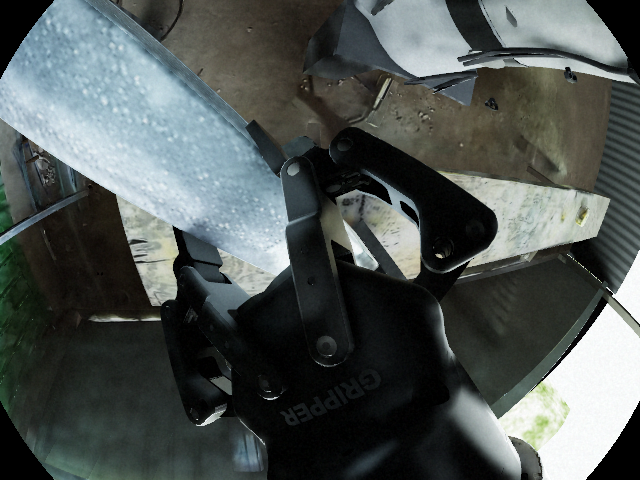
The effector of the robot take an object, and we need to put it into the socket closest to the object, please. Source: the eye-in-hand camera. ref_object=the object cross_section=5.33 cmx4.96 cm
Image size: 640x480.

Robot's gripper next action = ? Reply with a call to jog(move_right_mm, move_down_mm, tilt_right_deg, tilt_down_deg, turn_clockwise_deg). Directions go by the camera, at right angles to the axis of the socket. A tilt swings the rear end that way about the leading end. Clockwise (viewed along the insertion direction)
jog(0.7, 0.6, 6, 1, 1)
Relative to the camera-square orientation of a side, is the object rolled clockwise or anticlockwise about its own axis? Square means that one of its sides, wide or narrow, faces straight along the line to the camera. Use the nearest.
clockwise
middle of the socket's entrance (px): (352, 272)
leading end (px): (343, 263)
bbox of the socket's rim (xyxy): [320, 238, 388, 307]
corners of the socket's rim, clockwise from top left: (320, 267), (361, 238), (388, 276), (342, 307)
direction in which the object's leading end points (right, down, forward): [0.50, 0.39, 0.77]
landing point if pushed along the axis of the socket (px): (351, 271)
